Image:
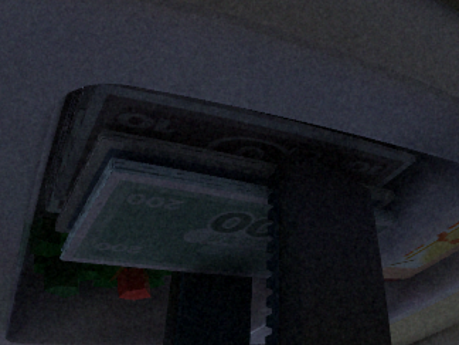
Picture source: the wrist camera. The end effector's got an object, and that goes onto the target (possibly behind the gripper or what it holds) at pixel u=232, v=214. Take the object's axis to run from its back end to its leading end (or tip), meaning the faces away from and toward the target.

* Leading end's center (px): [237, 230]
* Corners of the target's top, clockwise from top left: [101, 136], [397, 197], [306, 258], [53, 234]
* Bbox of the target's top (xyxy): [53, 136, 397, 258]
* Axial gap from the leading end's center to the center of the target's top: 2.9 mm
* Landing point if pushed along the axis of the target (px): [235, 220]
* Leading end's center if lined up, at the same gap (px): [234, 224]
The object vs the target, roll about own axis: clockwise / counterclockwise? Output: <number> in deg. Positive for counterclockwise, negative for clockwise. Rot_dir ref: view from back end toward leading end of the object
-1
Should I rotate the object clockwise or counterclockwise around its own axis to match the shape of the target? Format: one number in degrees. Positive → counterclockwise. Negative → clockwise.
1
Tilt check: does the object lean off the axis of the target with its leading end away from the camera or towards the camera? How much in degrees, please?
1° away
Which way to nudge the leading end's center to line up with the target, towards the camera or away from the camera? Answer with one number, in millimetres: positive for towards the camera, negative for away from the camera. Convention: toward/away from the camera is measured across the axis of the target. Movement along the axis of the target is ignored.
3.4
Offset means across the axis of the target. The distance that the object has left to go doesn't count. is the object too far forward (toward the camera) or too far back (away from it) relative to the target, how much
too far back, 3.4 mm
